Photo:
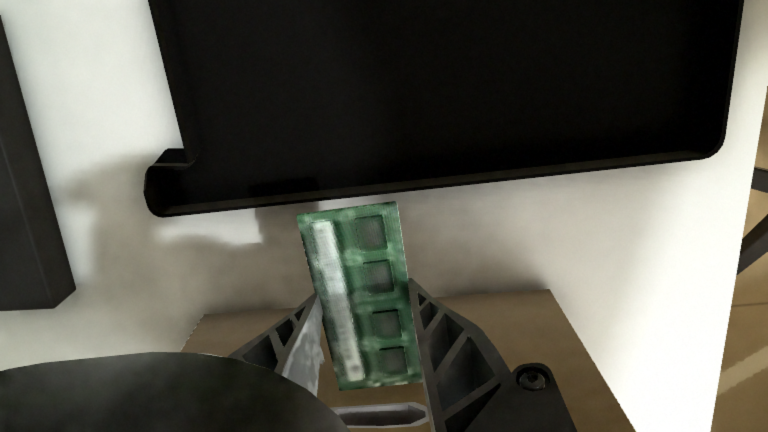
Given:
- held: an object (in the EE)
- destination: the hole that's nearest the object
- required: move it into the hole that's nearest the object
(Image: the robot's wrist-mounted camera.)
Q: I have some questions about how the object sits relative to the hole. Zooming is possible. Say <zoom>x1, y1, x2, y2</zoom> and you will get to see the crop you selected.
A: <zoom>110, 32, 510, 432</zoom>
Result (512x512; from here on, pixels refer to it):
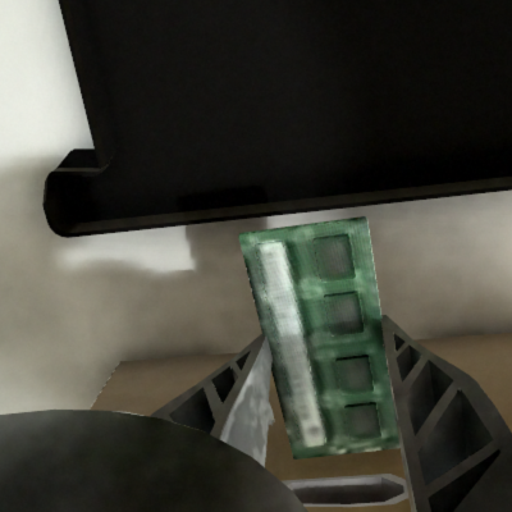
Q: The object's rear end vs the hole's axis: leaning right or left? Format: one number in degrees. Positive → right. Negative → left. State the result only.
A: -4
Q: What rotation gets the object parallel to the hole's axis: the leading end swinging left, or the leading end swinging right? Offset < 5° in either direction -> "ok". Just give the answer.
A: ok
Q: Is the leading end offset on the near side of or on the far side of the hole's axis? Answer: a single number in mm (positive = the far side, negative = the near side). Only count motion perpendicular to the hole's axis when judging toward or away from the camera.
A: 1.8
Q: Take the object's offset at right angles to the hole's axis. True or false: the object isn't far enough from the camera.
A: False
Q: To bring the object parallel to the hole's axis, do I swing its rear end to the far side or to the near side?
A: far side
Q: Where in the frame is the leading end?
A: (346, 453)
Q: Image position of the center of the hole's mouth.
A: (339, 491)
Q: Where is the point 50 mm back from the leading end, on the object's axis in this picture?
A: (315, 291)
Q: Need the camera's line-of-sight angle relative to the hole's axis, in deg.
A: 48°
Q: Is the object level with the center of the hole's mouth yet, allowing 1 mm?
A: no
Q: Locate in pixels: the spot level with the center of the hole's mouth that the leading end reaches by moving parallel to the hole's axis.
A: (350, 485)
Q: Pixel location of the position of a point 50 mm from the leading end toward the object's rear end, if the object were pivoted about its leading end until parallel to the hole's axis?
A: (327, 280)
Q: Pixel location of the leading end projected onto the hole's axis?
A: (335, 459)
